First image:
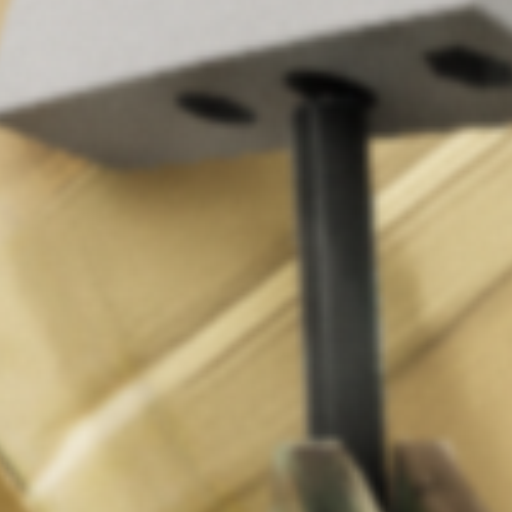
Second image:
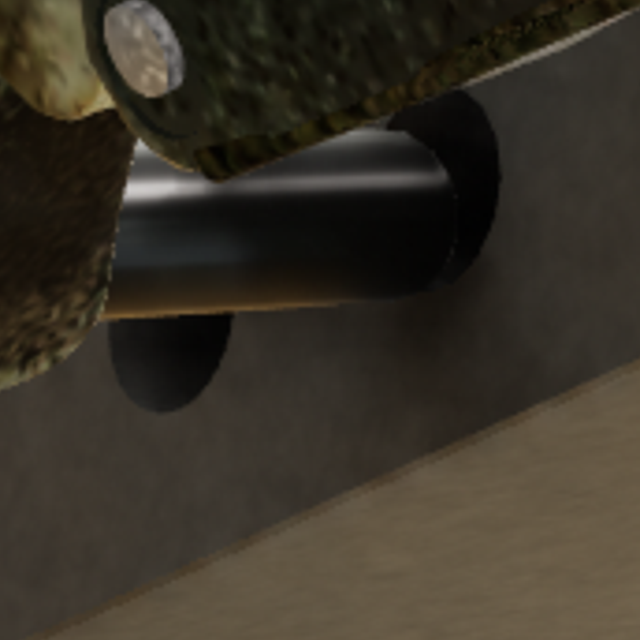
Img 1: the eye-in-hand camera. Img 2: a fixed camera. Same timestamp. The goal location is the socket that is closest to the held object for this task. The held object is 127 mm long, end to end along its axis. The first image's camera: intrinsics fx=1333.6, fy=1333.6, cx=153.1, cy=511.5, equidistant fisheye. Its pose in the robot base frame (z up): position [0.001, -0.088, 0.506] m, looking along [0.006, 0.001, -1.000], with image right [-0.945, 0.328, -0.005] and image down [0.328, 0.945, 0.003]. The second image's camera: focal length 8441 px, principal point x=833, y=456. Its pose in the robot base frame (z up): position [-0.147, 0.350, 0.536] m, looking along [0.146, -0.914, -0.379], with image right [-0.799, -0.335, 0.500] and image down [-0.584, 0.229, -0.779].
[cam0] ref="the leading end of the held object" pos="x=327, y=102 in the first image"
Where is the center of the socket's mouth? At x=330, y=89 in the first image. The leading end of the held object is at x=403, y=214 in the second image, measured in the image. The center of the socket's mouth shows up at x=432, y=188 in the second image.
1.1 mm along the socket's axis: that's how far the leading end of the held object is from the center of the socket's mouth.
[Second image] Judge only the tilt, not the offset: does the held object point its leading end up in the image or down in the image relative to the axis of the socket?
Up
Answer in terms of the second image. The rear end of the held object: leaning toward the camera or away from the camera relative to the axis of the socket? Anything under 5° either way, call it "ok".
Toward
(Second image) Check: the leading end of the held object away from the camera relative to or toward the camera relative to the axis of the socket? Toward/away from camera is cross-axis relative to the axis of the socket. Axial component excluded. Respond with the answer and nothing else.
Away
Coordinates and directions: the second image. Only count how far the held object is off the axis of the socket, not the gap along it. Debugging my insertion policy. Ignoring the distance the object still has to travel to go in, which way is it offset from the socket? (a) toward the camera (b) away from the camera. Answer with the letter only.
b
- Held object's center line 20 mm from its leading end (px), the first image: x=337, y=246
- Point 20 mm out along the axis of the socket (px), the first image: x=296, y=229
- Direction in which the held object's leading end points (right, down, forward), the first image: [-0.04, -1.00, 0.00]
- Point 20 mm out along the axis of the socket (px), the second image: x=188, y=139
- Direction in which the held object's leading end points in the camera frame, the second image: [0.55, -0.05, 0.83]
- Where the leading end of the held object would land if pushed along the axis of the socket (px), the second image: x=417, y=217
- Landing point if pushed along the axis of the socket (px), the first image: x=329, y=95
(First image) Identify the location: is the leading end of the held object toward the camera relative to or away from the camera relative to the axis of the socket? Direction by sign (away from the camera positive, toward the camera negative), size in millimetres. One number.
2
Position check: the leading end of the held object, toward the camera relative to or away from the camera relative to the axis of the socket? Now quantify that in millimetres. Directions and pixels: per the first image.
Away, 2 mm
